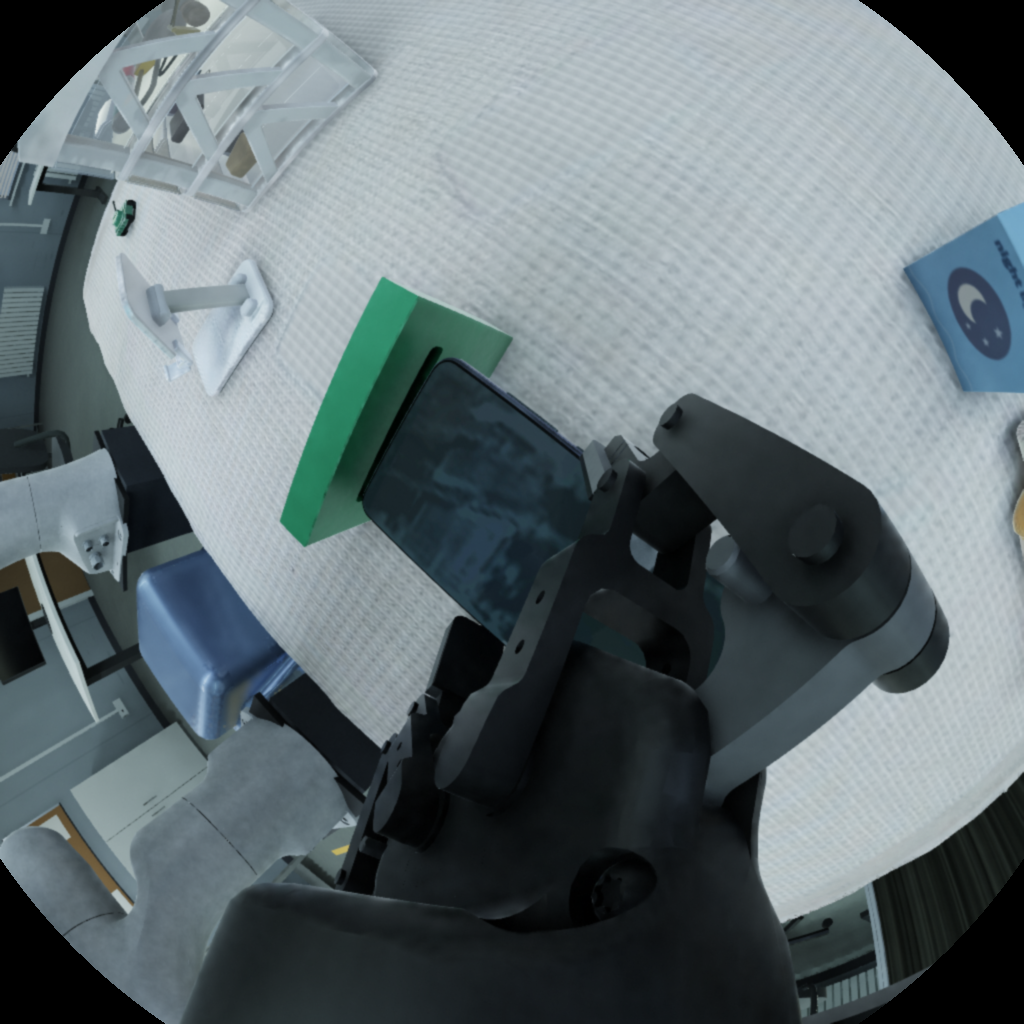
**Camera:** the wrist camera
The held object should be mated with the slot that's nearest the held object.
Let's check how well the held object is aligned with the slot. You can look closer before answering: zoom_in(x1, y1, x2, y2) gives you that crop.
zoom_in(160, 230, 550, 620)
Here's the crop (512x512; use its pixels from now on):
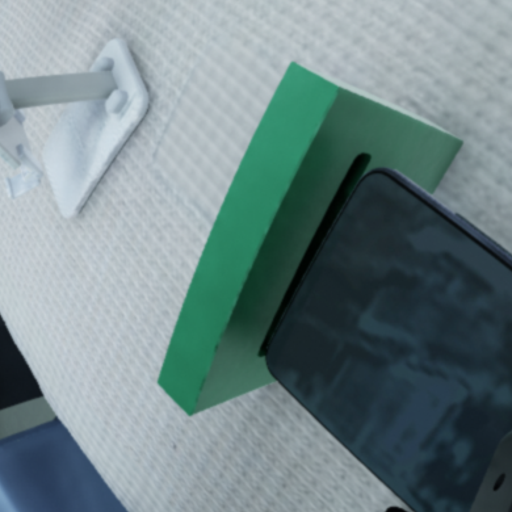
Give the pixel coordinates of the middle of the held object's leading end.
[313, 265]
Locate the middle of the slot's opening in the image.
[308, 261]
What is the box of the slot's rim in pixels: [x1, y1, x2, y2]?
[255, 151, 373, 359]
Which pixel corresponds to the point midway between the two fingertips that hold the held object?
[496, 428]
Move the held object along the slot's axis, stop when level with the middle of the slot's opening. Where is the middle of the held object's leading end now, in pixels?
[300, 255]
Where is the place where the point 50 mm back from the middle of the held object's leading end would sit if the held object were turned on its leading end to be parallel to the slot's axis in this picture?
[445, 366]
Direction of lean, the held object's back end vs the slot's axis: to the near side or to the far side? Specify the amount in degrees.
near side, 2°
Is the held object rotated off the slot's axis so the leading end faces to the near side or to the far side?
far side
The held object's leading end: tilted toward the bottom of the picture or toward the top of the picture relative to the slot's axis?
up
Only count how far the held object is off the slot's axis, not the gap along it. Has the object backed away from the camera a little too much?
No
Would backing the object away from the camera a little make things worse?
No
